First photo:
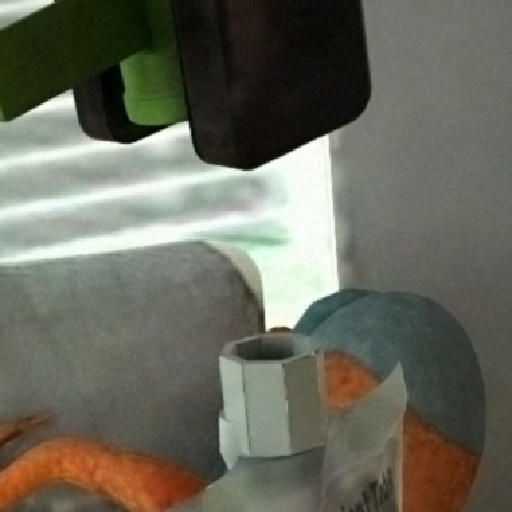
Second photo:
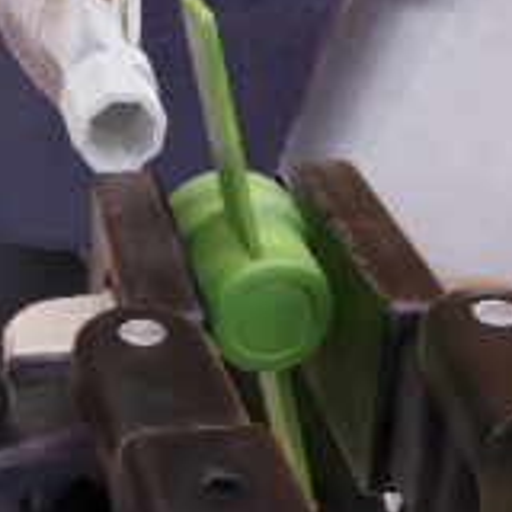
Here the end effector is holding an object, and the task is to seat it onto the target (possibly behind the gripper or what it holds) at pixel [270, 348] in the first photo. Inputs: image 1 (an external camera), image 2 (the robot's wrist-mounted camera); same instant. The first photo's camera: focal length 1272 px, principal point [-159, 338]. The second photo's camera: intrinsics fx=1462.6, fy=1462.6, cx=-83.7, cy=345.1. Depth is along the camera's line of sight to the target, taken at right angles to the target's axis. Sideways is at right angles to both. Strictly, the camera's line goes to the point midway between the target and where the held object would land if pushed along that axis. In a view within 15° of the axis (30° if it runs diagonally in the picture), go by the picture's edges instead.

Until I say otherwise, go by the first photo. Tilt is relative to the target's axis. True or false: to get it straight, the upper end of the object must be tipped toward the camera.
False
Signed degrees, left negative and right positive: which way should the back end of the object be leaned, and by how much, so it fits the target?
+7°
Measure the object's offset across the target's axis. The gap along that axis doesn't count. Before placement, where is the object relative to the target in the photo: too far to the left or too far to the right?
It's too far to the left.
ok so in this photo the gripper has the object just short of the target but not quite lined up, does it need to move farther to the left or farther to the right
farther to the right
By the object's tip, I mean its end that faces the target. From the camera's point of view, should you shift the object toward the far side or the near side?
The near side
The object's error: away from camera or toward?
Away from the camera.
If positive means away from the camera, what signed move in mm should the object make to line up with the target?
-2.4 mm
